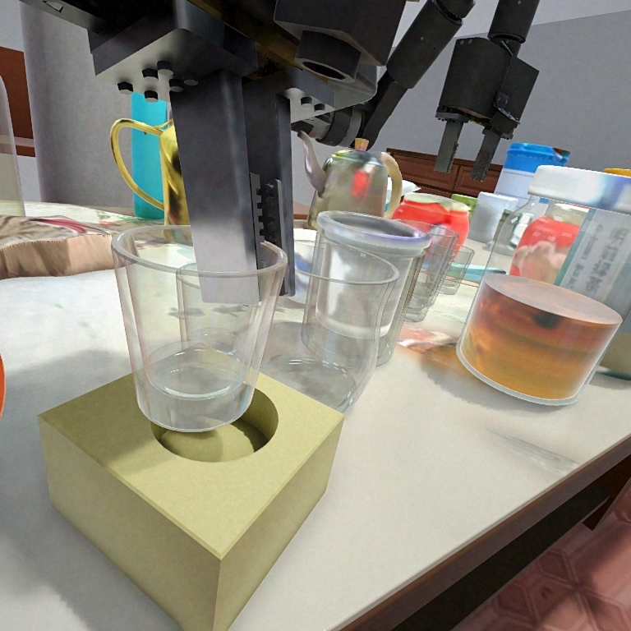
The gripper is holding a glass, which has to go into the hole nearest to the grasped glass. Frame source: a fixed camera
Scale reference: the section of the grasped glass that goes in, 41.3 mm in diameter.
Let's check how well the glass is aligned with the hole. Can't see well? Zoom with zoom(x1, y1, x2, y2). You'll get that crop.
zoom(20, 200, 390, 570)
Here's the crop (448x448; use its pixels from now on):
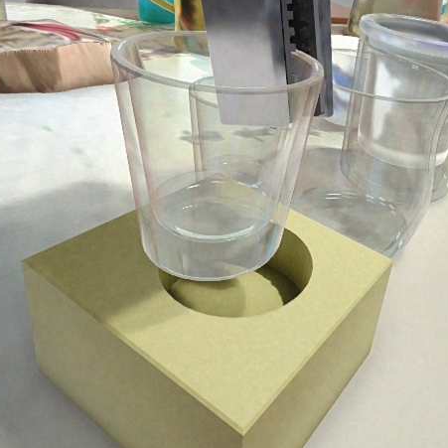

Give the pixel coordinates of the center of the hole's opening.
[238, 260]

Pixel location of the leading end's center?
[214, 237]

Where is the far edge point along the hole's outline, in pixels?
[240, 216]

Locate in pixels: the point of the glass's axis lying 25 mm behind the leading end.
[218, 161]

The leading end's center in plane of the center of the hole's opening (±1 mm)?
no

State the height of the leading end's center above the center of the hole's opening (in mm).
3.5 mm

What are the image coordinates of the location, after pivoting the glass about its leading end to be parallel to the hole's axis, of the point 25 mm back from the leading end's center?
[218, 161]

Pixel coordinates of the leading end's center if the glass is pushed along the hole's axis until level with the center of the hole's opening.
[213, 247]

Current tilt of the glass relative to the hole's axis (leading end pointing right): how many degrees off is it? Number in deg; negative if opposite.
0.2

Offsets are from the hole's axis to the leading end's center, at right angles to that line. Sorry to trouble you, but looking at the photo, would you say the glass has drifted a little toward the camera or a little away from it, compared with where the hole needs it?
away

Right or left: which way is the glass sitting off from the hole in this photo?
left

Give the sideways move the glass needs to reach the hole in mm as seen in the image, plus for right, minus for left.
+7.2 mm

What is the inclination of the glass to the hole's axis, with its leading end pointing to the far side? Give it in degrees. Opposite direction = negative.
-0.1

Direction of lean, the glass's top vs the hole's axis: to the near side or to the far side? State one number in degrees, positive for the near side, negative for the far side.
-0.1
